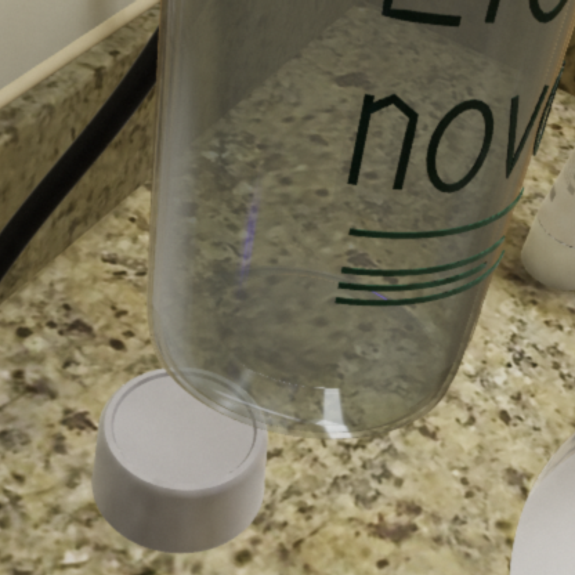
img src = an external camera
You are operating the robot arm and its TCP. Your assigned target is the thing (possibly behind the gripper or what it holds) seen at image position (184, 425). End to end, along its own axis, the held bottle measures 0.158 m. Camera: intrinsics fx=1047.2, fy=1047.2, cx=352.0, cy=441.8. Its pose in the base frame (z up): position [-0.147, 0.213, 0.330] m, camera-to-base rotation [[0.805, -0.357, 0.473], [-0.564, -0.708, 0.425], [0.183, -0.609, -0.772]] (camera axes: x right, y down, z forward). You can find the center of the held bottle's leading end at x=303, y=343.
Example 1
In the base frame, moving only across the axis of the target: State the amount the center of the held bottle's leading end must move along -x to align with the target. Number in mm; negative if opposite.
14.0
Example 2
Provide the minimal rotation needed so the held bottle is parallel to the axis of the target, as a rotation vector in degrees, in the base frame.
[9, -6, 0]
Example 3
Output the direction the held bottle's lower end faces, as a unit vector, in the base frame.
[-0.10, -0.15, -0.98]
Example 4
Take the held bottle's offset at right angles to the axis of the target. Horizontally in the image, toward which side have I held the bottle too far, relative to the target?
The right.
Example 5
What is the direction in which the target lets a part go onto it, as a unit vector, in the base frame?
[0.00, 0.00, -1.00]
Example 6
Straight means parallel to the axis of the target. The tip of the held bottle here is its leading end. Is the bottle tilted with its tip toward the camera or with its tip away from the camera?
It's tilted 11° with its tip toward the camera.
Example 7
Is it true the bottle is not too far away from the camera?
Yes
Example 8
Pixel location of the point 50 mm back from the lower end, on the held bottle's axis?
x=353, y=72
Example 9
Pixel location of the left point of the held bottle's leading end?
x=150, y=320
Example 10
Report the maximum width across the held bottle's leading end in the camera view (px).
306 px
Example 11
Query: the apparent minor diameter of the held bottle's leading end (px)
178 px
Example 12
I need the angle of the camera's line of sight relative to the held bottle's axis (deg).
55 degrees
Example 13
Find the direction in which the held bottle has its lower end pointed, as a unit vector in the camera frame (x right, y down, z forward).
[-0.18, 0.74, 0.64]
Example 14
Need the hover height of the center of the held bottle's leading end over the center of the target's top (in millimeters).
31.5 mm
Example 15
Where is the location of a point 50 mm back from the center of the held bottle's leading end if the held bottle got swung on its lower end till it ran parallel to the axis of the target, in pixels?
x=355, y=103
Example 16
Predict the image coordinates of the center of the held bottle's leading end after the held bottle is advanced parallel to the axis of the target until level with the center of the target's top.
x=280, y=449
